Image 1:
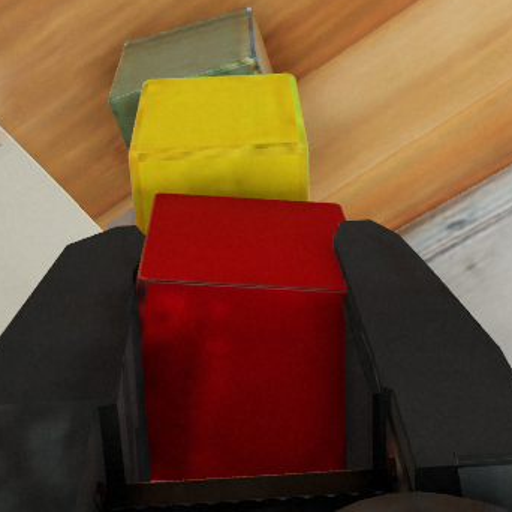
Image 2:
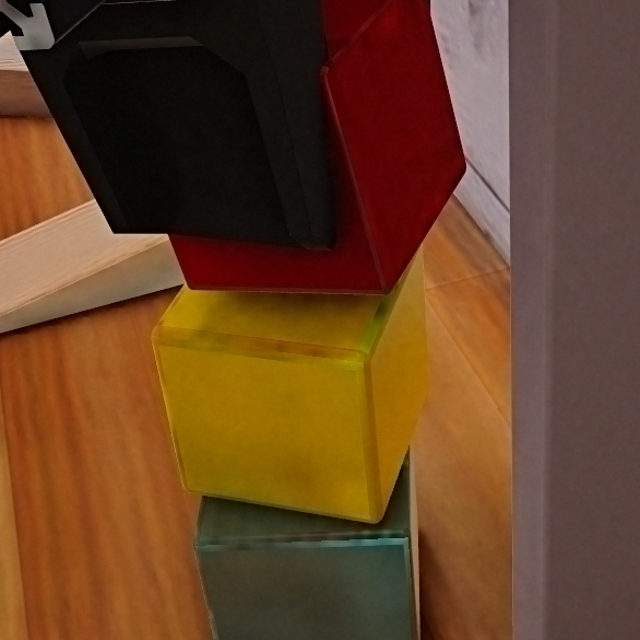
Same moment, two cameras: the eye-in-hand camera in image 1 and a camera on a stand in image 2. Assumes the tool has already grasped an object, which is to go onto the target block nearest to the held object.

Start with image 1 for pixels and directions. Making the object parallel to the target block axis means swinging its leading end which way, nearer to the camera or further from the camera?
nearer
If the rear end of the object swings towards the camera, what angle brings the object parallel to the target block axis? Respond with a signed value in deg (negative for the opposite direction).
-11
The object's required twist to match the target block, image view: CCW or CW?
CCW
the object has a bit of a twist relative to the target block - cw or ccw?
cw
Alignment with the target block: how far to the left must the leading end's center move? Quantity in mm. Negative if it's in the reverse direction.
3.0
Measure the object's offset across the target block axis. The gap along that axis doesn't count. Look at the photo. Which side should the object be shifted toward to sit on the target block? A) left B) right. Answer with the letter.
A
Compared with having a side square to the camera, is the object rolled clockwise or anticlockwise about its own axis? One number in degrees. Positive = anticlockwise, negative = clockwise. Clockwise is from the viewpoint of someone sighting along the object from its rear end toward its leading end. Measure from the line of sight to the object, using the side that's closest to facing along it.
-6
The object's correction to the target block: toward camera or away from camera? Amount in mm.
Toward camera, 5.4 mm.
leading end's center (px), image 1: [241, 279]
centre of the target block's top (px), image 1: [222, 227]
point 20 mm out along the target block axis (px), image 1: [222, 309]
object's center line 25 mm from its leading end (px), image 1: [244, 370]
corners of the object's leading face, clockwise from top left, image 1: [153, 191], [341, 202], [325, 363], [144, 354]
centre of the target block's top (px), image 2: [291, 278]
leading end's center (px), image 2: [333, 230]
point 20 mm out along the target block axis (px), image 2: [274, 145]
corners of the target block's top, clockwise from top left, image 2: [229, 210], [424, 228], [366, 361], [145, 332]
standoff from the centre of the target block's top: 6.4 mm
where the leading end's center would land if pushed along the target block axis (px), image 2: [337, 270]
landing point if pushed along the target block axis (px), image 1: [241, 255]
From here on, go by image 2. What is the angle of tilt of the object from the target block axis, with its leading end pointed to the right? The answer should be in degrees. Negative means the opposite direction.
10
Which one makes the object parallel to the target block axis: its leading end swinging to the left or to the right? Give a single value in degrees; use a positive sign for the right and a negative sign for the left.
-10
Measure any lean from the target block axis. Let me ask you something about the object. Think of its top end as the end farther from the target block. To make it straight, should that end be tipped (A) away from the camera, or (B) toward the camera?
B
